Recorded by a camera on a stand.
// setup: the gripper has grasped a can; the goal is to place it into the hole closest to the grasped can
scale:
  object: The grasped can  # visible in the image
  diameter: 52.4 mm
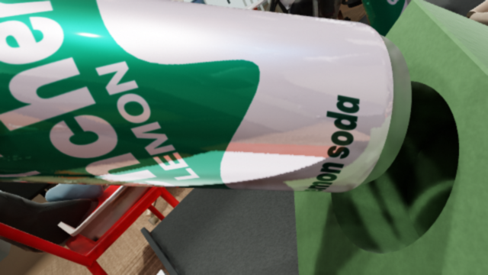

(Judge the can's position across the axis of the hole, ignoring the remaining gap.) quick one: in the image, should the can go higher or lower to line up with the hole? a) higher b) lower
b
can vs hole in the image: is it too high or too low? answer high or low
high
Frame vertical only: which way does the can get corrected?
Toward the bottom
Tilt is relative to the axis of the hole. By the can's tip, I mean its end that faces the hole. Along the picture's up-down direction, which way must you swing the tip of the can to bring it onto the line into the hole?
Downward
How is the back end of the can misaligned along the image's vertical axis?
Tilted down
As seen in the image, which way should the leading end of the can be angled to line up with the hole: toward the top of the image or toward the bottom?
bottom
